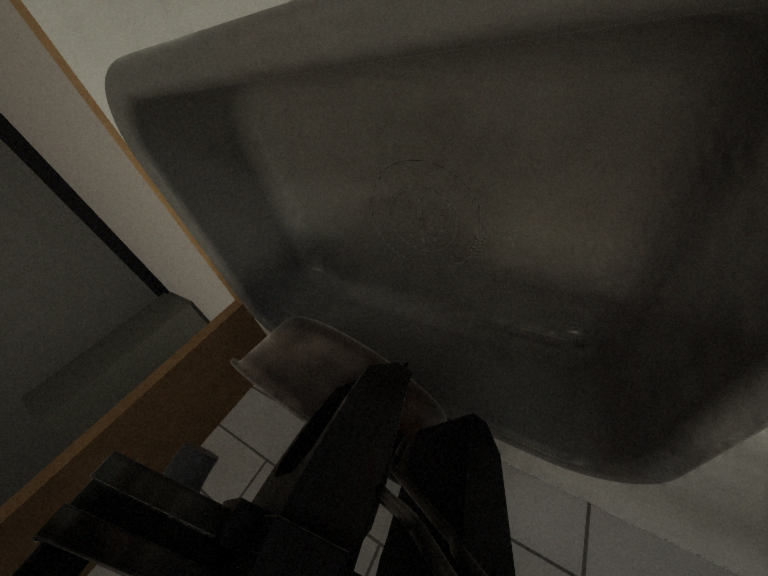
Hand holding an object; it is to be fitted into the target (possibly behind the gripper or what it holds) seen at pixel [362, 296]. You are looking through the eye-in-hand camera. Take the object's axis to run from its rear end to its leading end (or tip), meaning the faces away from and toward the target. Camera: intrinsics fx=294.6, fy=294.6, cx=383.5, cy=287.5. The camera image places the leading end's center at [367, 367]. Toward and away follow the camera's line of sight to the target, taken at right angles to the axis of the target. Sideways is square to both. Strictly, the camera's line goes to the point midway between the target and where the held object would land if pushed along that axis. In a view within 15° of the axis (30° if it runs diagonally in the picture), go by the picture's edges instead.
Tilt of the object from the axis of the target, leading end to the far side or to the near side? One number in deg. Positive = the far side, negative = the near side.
-12
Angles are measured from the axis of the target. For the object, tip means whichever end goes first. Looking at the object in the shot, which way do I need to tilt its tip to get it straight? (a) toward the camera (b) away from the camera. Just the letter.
b
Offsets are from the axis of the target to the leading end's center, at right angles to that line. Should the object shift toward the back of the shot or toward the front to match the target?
Toward the front
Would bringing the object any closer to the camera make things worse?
No
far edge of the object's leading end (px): [357, 373]
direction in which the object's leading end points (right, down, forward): [0.52, -0.76, 0.39]
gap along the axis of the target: 14 mm
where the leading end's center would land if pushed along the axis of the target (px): [382, 343]
